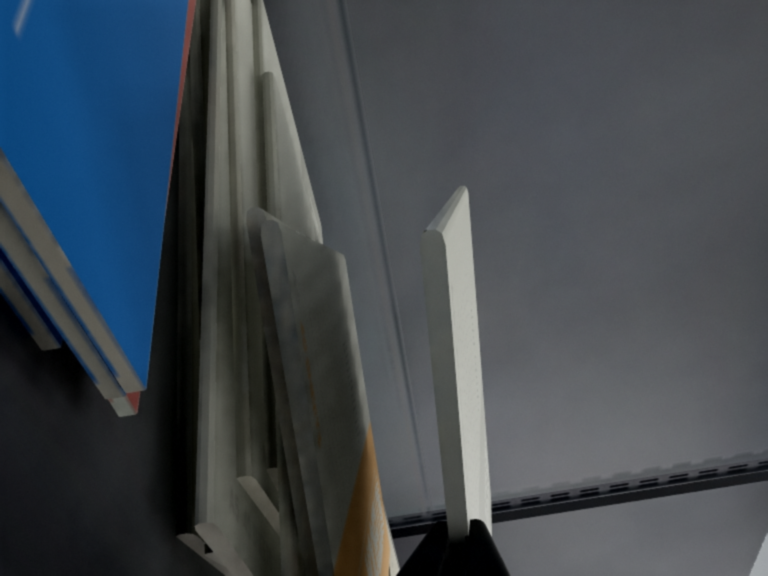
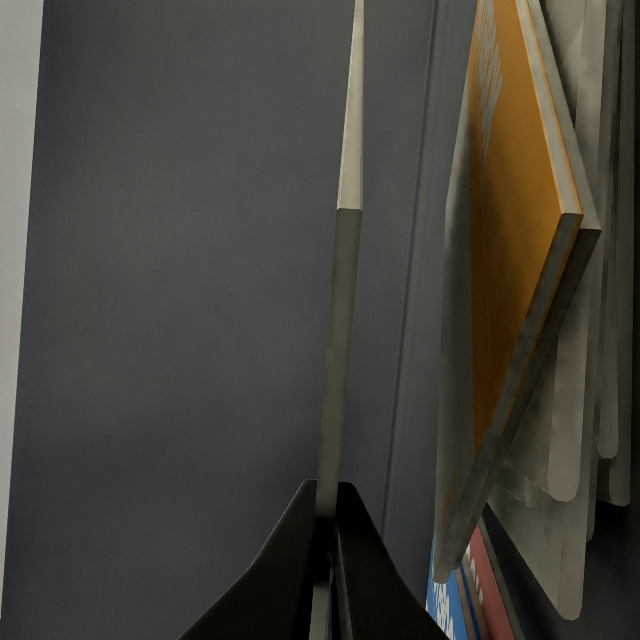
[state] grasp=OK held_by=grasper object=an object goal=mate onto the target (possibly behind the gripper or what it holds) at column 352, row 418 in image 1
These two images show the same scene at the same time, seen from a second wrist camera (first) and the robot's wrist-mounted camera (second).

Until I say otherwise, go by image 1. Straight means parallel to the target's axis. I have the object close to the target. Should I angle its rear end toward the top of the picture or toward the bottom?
Top
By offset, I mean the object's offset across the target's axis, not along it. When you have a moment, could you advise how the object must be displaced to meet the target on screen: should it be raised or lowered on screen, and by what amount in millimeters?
Raised, 7.4 mm
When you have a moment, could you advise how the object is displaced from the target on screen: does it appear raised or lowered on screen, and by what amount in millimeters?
Lowered, 7.4 mm
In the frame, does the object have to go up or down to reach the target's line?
It has to go up in the frame.
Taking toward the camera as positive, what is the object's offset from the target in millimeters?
24.1 mm
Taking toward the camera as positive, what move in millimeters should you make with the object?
-24.1 mm
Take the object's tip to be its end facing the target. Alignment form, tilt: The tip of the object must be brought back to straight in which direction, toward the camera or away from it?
The tip must be brought back 6° toward the camera.
